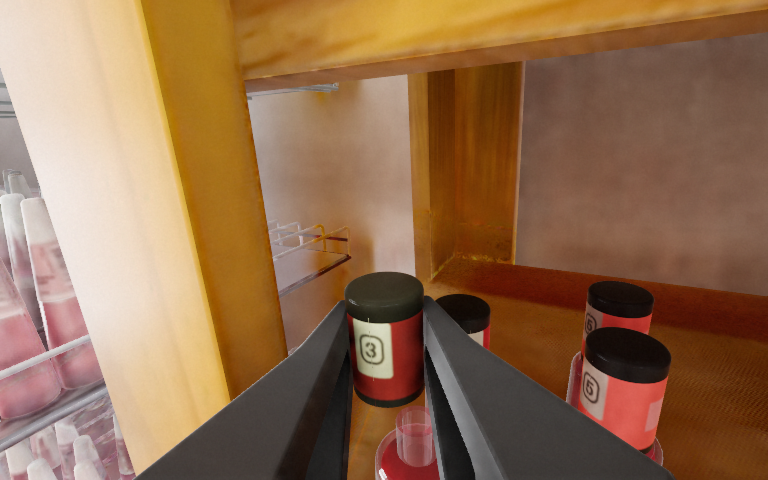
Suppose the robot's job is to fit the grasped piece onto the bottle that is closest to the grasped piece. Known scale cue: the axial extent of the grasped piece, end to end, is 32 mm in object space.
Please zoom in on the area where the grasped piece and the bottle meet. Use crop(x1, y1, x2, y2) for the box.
crop(310, 230, 530, 450)
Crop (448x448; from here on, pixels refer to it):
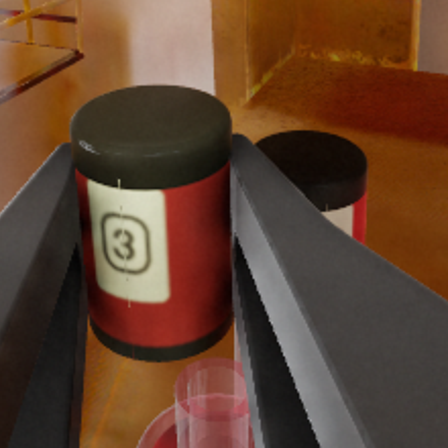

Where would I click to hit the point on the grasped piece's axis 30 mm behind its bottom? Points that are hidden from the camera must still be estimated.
(150, 125)

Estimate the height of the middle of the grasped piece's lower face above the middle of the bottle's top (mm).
13.8 mm

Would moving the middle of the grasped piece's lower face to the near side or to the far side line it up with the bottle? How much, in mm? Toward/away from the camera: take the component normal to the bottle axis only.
near side, 1.1 mm

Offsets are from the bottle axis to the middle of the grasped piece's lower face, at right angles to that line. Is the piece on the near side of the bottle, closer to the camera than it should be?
No

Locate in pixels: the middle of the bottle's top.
(217, 388)

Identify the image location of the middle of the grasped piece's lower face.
(161, 309)

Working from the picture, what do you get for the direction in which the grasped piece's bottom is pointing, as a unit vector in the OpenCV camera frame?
[0.05, 0.95, 0.31]

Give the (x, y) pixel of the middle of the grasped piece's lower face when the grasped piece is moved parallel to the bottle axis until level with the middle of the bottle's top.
(166, 384)
